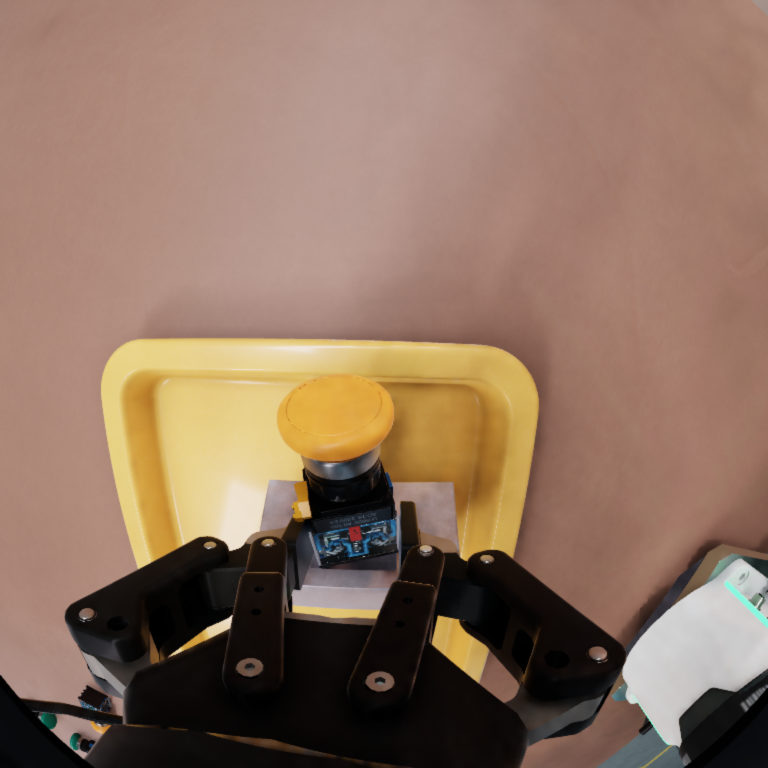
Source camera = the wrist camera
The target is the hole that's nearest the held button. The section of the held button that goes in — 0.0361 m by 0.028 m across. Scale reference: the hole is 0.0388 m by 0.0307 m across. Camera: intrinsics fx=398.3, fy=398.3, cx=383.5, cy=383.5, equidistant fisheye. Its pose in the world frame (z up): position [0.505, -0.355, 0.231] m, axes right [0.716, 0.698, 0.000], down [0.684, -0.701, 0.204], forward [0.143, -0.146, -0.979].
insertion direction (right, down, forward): [0.02, 0.69, 0.72]
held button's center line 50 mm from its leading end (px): (342, 461)
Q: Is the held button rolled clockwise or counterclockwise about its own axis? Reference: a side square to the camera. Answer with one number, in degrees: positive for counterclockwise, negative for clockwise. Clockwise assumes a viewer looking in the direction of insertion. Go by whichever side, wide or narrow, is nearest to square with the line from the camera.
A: +3
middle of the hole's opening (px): (354, 539)
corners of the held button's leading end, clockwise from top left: (312, 518), (385, 504), (400, 552), (319, 568)
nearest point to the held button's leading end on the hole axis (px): (354, 536)
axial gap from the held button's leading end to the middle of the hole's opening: 3.6 mm
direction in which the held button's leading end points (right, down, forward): [0.04, 0.82, 0.58]
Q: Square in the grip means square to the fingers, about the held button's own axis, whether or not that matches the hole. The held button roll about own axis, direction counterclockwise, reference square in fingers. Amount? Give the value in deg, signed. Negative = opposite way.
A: +15
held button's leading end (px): (354, 535)
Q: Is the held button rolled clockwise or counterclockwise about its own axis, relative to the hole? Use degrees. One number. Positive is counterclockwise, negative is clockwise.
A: +14
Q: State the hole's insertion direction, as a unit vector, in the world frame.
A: [0.59, -0.58, -0.56]
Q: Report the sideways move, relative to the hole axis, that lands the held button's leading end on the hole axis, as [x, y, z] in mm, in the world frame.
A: [0.1, -0.1, 0.3]
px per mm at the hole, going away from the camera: 2.0
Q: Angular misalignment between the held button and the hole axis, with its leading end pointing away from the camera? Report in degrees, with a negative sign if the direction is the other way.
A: -11
